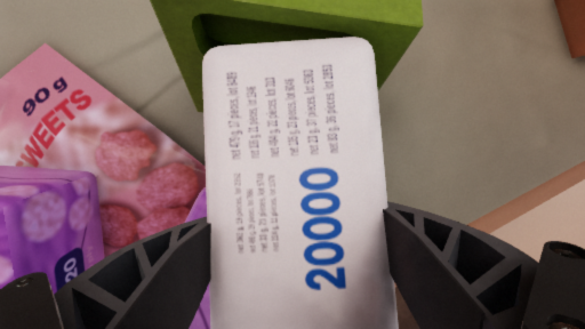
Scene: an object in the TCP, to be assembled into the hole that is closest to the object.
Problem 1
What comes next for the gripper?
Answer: Tilt the object's tail end 9.3° left and 12.5° closer to the camera, pivoting on its leading end. Turn it 6.7° clockwise, as seen from its tail end. Move the object 5 mm left and 7 mm farther from the camera. Then slide it straight in.
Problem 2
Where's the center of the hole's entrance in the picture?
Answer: (275, 48)
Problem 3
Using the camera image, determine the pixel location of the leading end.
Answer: (287, 50)
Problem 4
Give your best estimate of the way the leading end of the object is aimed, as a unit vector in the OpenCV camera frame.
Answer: [-0.06, -0.99, 0.09]
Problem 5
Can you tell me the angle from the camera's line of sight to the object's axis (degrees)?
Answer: 63.7
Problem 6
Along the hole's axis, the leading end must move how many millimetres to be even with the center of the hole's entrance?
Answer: 5 mm
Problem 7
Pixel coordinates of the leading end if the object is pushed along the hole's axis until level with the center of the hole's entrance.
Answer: (288, 39)
